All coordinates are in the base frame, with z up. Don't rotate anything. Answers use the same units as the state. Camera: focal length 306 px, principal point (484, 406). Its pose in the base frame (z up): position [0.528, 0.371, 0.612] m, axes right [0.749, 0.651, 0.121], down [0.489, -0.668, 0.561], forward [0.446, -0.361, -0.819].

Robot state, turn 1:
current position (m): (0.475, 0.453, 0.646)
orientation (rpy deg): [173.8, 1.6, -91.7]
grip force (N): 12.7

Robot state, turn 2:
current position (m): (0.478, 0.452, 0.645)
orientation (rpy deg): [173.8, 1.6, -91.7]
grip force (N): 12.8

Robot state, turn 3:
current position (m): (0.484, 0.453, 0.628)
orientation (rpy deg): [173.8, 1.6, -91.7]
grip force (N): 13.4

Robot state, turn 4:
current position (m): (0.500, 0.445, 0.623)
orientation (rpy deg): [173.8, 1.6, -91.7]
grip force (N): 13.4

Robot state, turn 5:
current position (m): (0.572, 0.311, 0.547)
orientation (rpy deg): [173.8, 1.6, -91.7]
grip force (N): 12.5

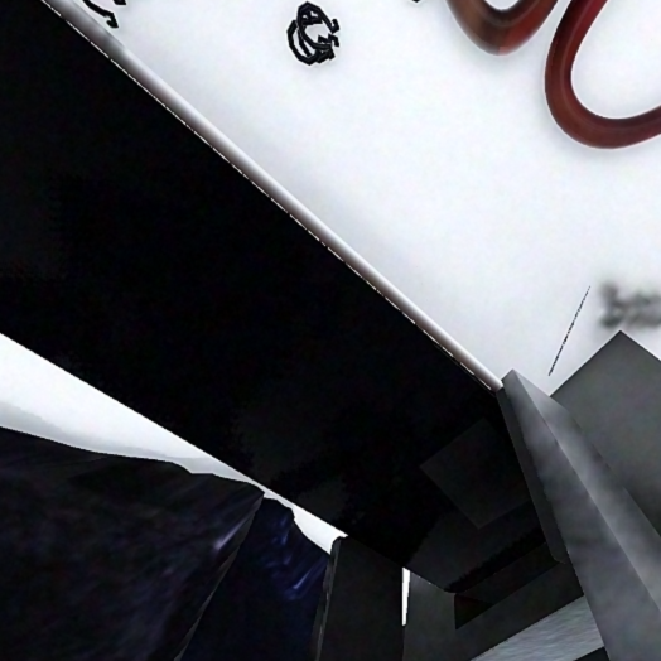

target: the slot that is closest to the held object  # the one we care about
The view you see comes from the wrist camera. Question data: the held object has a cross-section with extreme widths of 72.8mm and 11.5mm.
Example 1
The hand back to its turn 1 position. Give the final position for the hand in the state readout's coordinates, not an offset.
(0.475, 0.453, 0.646)
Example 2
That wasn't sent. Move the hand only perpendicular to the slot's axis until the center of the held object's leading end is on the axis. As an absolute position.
(0.572, 0.305, 0.552)
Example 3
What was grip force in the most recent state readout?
12.5 N
